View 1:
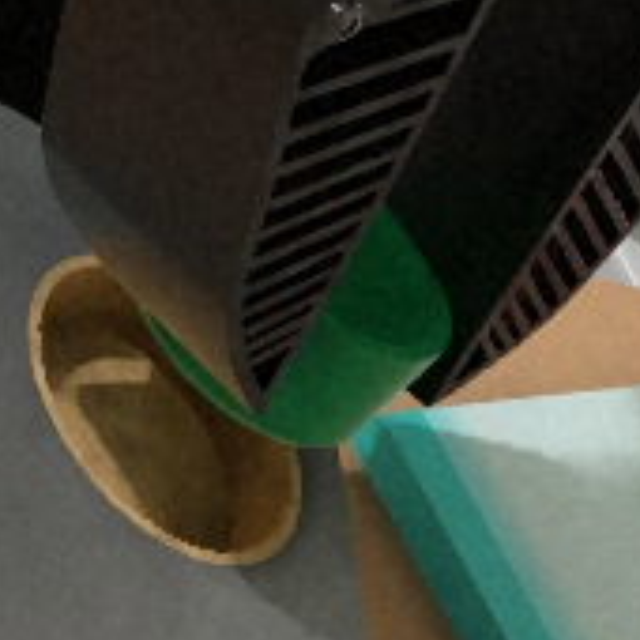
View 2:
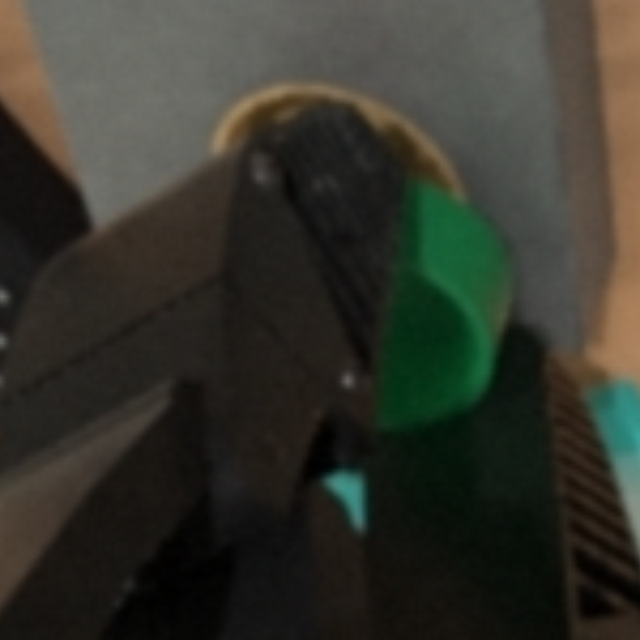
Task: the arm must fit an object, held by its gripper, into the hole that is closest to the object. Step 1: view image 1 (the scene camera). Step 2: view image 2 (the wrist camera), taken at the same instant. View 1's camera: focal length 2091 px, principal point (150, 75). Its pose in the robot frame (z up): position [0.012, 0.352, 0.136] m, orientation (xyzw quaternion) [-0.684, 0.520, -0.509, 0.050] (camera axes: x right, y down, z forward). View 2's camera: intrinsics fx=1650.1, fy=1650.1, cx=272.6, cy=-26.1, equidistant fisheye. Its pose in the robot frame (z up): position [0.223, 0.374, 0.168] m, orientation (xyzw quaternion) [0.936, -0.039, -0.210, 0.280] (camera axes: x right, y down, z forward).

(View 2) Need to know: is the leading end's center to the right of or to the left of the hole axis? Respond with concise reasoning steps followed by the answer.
Leading end at (397, 262), hole at (337, 194)
Gap along the axis ≈ 4.7 mm
Pushed straight in, it lands at (408, 238)
Its miss has a component of 83.3 px to the right
Scale that way ≈ 7.72 px/mm
Offset = 83.3 / 7.72 = 10.8 mm
Answer: Right

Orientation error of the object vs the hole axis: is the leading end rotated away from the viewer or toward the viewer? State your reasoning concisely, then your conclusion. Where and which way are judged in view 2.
Leading end at (397, 262)
10 mm back along its center line: (378, 314)
If it were straight, that would be at (371, 316)
The difference has a component of 4.7 px toward the viewer
At about 5.27 px/mm, that's 4.7 / 5.27 = 0.9 mm
Its back end leans asin(0.9 / 10) = 5° that way, so its leading end points away from the viewer
Answer: Away

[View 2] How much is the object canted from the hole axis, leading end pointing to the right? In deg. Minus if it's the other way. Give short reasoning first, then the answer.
Leading end at (397, 262)
10 mm back along its center line: (378, 314)
If it were straight, that would be at (371, 316)
The difference has a component of 5.6 px to the right
At about 8.1 px/mm, that's 5.6 / 8.1 = 0.7 mm
Its back end leans asin(0.7 / 10) = 4° that way, so its leading end points to the left
Answer: -4

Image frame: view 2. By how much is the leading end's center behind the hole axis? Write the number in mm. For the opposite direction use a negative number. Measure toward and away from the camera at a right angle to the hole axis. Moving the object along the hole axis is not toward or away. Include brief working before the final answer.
View 2: leading end at (397, 262), hole at (337, 194)
View 1: leading end at (240, 334), hole at (169, 403)
Let g be the gap along the axis, d the offset away from view 2's camera, and s the offset to the right in view 2
s ≈ 10.8 mm
In view 2 it looks 4.0 mm out along the axis: 0.72 g + 0.69 d - 0.02 s = 4.0
In view 1 it looks -0.9 mm across the axis (down is positive): 0.98 d - 0.19 s = -0.9
Solving: g = 4.7 mm, d = 1.2 mm
Answer: +1.2
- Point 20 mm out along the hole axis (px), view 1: (307, 292)
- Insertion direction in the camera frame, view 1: [-0.64, 0.60, 0.48]
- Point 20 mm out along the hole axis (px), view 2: (280, 299)
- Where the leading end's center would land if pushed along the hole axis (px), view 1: (209, 359)
